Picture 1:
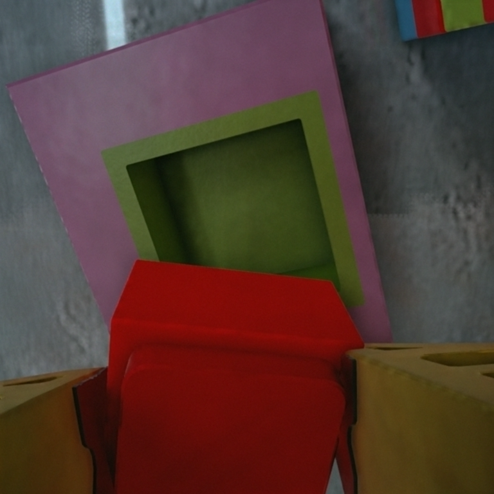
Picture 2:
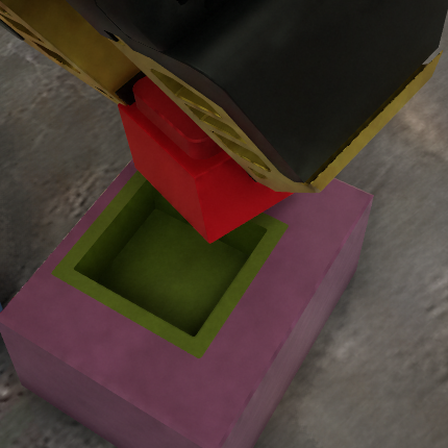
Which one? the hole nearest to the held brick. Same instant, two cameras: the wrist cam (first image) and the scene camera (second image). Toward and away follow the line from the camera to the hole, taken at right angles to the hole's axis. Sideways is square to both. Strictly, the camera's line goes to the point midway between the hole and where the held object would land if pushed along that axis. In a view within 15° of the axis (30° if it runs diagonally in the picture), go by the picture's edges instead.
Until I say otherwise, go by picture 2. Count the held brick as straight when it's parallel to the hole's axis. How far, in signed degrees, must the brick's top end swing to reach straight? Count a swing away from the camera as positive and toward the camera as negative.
-8°
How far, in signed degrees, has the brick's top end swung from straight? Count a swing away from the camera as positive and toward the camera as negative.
+8°
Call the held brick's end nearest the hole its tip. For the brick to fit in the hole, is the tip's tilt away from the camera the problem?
No
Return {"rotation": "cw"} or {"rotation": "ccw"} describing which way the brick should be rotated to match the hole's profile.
{"rotation": "ccw"}
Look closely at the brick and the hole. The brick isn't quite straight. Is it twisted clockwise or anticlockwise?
clockwise
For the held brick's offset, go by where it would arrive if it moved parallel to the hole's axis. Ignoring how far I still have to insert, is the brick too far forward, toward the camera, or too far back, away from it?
It's too far back.
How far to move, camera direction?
11.9 mm toward the camera.
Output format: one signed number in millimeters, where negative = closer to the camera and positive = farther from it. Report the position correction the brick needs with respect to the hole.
-11.9
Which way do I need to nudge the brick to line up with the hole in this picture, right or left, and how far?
Left, 13.3 mm
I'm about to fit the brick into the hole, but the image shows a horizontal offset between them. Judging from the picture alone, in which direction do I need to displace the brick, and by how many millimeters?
Left, 13.3 mm.
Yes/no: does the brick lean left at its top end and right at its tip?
yes
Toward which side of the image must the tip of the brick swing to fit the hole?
Left
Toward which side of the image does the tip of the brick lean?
Right
